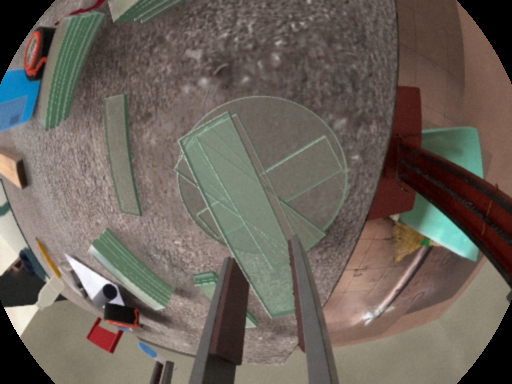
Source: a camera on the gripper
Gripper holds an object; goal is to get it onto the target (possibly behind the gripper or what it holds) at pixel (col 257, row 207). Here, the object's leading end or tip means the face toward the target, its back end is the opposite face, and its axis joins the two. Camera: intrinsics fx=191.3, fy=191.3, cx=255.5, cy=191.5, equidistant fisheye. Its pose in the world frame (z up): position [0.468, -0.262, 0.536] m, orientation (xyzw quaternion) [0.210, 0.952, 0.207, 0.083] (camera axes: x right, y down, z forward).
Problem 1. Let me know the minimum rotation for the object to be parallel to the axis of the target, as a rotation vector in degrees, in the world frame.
[-13, 1, 0]
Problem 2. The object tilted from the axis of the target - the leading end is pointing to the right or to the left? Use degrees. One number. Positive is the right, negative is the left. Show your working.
Leading end at [254, 233]
10 mm back along its center line: [250, 242]
If it were straight, that would be at [252, 246]
The difference has a component of 2.3 px to the left
At about 2.1 px/mm, that's 2.3 / 2.1 = 1.1 mm
Its back end leans asin(1.1 / 10) = 6° that way, so its leading end points to the right
So: 6
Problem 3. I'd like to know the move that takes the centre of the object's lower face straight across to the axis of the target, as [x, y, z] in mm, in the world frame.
[1.2, 2.1, 0.0]
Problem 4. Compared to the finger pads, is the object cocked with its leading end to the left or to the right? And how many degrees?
Unclear from this view: probably between 10° left and 18° right. I'd look again from closer, or from another side.
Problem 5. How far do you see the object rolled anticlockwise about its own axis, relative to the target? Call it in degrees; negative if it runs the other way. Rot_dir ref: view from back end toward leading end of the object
0
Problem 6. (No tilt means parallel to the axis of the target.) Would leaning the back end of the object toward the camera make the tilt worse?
Yes
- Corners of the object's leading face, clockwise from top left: [181, 140], [229, 112], [314, 303], [271, 313]
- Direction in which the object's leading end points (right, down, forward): [0.15, -0.22, 0.96]
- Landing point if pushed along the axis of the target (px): [257, 203]
